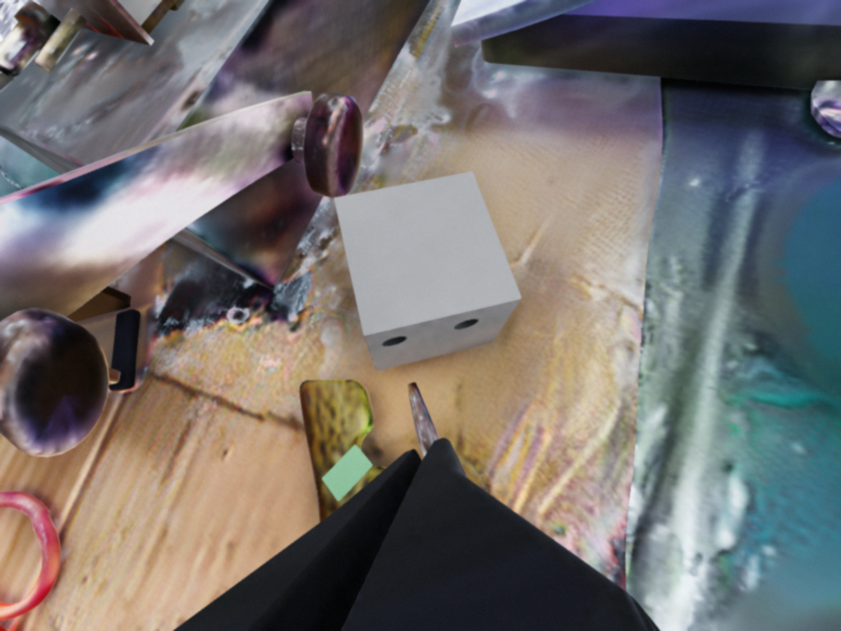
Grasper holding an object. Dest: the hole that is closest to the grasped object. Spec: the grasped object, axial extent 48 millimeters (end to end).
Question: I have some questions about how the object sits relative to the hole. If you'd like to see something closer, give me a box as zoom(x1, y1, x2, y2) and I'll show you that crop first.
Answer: zoom(300, 300, 490, 490)
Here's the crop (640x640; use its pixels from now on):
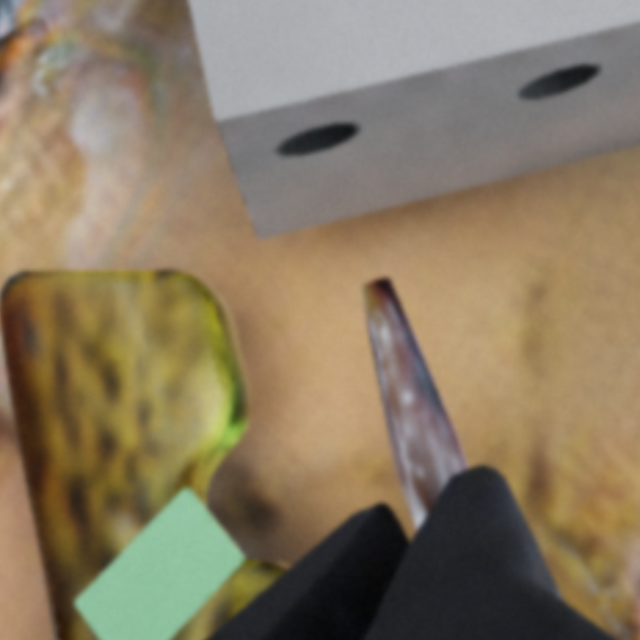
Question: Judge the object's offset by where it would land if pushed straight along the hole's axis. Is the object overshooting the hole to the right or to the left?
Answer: right
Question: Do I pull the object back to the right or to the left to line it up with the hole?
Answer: left
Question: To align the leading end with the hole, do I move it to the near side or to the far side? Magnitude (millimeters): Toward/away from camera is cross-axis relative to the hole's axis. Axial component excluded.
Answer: 2.0 mm to the far side
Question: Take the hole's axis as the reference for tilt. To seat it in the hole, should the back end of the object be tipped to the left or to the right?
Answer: left
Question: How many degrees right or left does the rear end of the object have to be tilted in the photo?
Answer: 2.7° left.
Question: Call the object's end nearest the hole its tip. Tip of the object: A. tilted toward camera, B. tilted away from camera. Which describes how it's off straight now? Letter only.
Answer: B
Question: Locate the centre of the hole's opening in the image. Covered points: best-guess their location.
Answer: (318, 140)
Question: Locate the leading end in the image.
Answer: (374, 282)
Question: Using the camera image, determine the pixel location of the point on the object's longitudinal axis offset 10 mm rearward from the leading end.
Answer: (409, 397)
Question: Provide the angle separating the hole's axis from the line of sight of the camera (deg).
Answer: 72.2
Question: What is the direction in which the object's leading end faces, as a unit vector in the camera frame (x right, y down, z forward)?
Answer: [-0.29, -0.83, 0.47]
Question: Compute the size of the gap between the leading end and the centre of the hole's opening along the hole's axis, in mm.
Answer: 13.9
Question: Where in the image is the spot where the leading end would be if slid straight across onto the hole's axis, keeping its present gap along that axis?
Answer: (355, 292)
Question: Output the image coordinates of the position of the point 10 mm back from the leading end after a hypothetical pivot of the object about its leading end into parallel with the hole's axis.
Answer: (404, 402)
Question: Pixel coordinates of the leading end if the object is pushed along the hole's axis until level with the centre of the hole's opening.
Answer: (335, 128)
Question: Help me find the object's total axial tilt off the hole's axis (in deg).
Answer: 8.0
